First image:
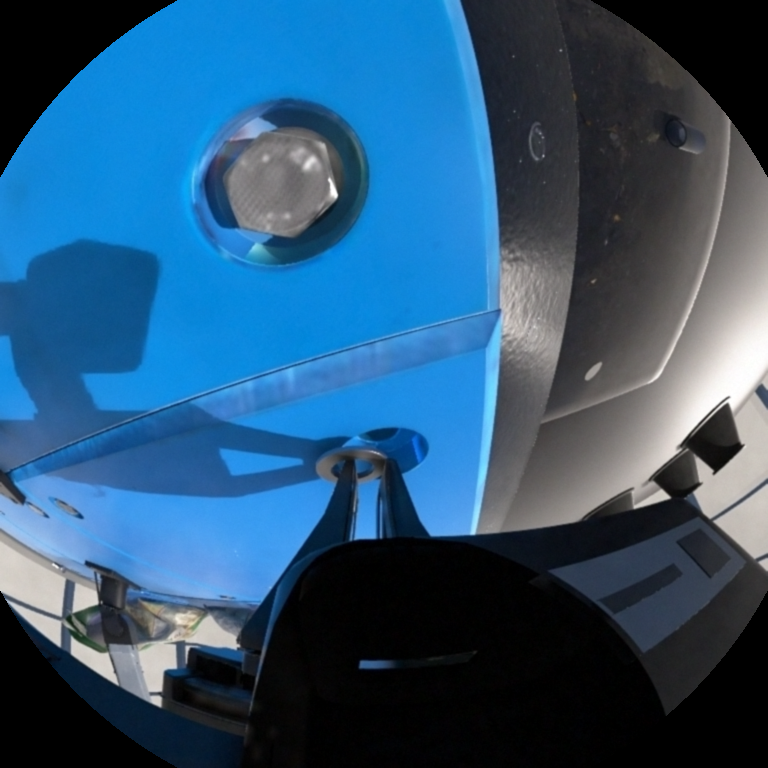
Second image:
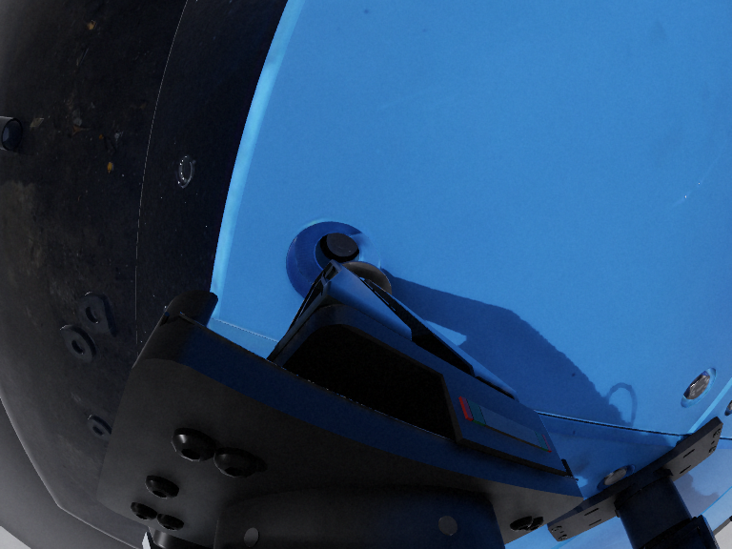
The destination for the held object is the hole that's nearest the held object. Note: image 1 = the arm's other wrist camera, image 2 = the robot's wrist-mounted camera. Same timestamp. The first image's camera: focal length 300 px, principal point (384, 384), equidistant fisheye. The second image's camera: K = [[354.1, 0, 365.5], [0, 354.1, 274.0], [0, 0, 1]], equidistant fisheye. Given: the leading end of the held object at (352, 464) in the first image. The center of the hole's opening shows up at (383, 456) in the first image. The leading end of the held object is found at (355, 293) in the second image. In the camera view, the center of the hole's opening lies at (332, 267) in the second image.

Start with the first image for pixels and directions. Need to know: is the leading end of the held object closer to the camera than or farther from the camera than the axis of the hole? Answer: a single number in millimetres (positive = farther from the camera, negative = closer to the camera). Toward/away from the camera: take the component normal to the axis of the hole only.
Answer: -3.8
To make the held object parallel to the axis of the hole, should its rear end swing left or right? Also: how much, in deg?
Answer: right, 1.5 degrees
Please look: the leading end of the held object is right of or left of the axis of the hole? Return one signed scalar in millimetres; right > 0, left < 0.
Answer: -13.5
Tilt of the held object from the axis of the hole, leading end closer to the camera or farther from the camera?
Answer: closer
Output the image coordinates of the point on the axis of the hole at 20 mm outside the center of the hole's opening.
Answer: (391, 497)
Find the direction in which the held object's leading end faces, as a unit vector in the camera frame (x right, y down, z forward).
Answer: [-0.14, -0.72, 0.68]
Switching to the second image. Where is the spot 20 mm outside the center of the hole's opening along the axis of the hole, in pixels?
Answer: (325, 289)
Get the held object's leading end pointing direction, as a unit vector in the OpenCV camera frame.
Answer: [-0.01, -0.38, 0.92]
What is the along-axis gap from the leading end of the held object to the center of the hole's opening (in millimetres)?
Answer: 3.7 mm
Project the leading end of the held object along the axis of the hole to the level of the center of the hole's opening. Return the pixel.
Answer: (356, 289)
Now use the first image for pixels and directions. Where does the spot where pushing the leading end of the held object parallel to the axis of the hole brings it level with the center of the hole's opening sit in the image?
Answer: (351, 456)
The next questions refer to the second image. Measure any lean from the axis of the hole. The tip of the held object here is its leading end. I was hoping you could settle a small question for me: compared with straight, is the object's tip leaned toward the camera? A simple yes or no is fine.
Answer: No
